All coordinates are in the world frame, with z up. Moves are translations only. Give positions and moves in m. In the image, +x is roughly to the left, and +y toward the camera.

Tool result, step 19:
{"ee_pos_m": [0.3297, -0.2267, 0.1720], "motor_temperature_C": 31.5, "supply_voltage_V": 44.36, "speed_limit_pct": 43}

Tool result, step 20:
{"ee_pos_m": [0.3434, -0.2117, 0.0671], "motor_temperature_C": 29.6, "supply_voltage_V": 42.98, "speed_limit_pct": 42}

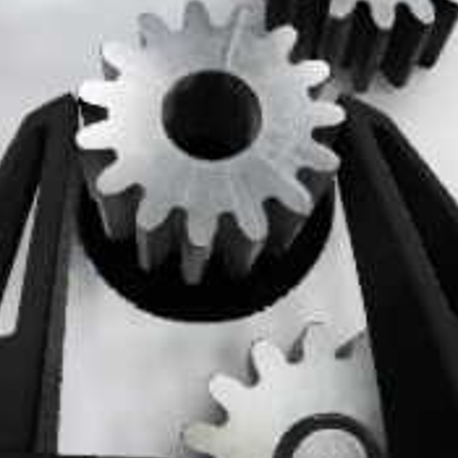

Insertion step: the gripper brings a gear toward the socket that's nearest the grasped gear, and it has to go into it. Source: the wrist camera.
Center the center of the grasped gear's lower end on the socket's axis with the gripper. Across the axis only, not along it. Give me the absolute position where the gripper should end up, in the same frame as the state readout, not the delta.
[0.3438, -0.2092, 0.0671]
